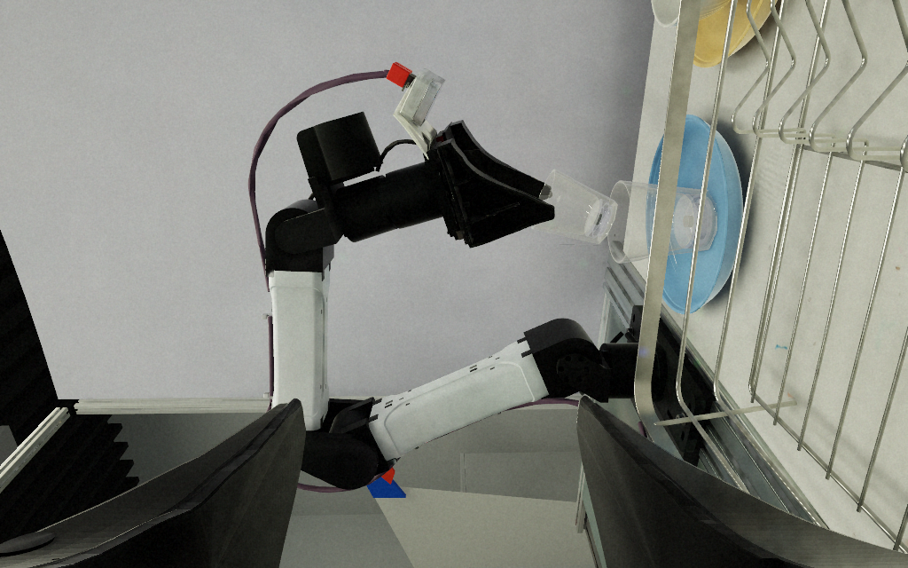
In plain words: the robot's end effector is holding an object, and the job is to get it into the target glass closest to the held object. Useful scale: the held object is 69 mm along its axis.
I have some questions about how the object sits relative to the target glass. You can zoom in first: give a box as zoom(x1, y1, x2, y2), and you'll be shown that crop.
zoom(520, 160, 670, 310)
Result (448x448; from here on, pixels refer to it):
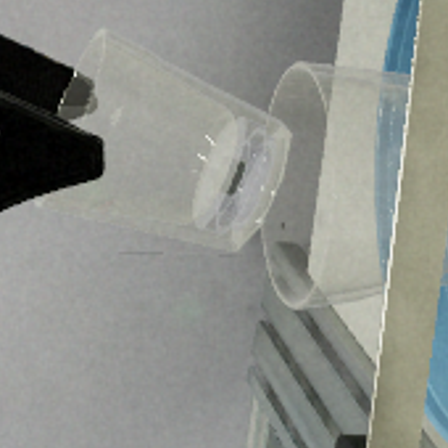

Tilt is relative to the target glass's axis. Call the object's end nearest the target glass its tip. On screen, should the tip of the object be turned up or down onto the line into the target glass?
up

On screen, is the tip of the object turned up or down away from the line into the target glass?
down

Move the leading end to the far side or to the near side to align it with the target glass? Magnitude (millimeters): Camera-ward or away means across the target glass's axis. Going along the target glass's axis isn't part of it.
Can't tell exactly from this view: probably between 12.0 mm to the near side and 1.0 mm to the far side. I'd look again from closer, or from another side.

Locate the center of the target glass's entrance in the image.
(294, 186)

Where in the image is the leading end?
(260, 187)

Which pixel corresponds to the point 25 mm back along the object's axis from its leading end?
(190, 162)

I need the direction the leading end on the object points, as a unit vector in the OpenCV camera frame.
[0.94, 0.33, 0.05]

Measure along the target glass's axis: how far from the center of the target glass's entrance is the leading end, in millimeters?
11.2 mm

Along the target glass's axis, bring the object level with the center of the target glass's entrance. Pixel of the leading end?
(293, 186)

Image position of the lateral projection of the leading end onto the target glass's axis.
(261, 186)
